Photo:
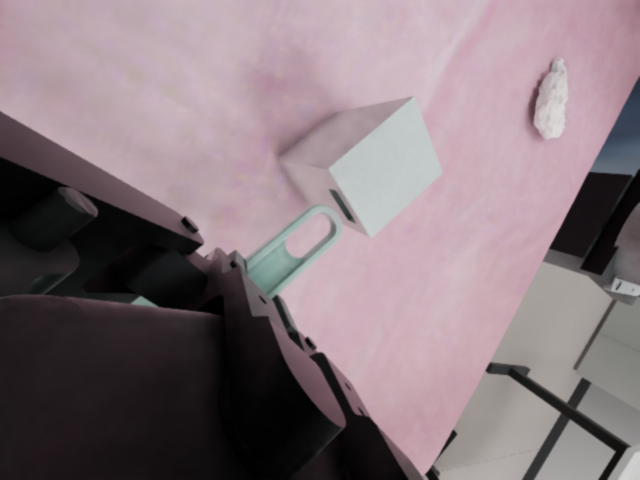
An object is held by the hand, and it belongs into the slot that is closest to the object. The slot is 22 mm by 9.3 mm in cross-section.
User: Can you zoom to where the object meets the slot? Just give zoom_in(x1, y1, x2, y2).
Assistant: zoom_in(240, 140, 420, 320)
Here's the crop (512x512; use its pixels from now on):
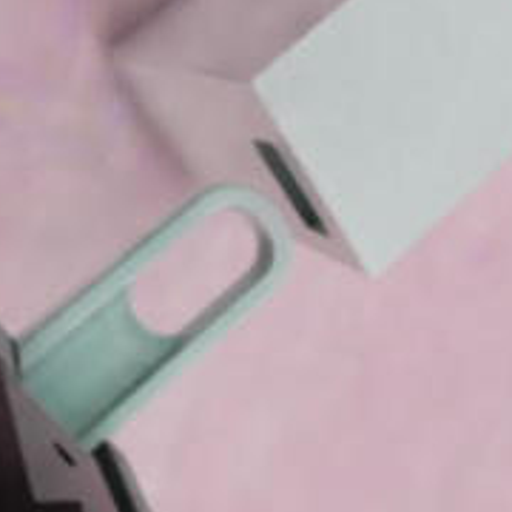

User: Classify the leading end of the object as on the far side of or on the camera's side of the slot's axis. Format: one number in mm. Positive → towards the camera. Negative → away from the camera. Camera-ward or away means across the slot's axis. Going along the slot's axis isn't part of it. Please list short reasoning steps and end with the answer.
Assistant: Leading end at (270, 207), slot at (291, 188)
Gap along the axis ≈ 6.8 mm
Pushed straight in, it lands at (300, 181)
Its miss has a component of 11.3 px towards the camera
Scale that way ≈ 1.64 px/mm
Offset = 11.3 / 1.64 = 6.9 mm
Answer: 6.9

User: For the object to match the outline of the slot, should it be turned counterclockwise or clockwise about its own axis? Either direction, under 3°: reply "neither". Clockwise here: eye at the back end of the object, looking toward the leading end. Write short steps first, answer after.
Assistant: Across its leading end, its midline runs from (250, 180) to (290, 233)
Matched to the slot, that would run from (253, 181) to (287, 232)
So it's rolled about 12° counterclockwise
Answer: Clockwise

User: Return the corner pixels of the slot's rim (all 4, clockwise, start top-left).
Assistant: (248, 136), (273, 144), (333, 239), (307, 227)

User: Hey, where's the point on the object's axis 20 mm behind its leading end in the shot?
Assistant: (181, 284)

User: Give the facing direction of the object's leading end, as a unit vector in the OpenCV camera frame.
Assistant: [0.75, -0.65, 0.12]

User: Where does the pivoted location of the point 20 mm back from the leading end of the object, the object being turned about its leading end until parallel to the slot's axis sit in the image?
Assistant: (181, 285)
